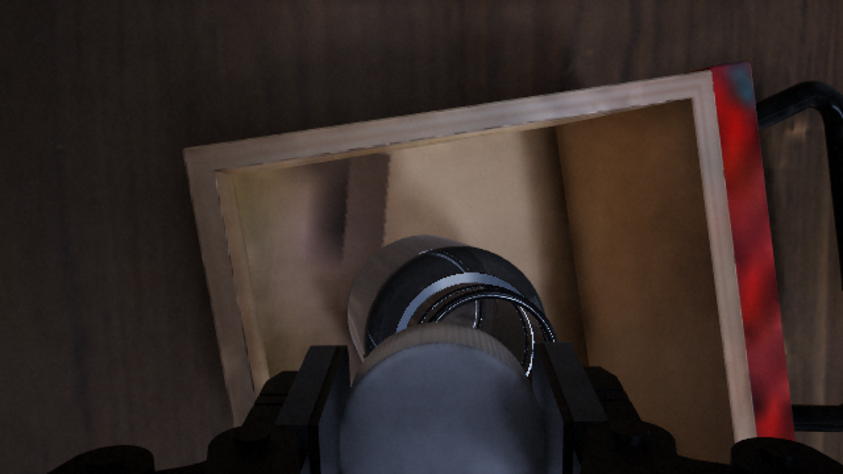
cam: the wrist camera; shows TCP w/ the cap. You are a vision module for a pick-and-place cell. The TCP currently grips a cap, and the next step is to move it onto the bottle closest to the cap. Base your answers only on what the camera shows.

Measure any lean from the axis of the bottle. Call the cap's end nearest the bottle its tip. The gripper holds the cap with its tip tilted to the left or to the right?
The tip is tilted to the right.
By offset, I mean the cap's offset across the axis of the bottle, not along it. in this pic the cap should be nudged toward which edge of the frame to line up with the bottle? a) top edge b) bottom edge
a
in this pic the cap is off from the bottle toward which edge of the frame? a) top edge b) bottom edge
b
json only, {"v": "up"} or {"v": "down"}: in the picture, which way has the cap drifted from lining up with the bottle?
{"v": "down"}
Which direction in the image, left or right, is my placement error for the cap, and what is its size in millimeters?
Left, 13.0 mm
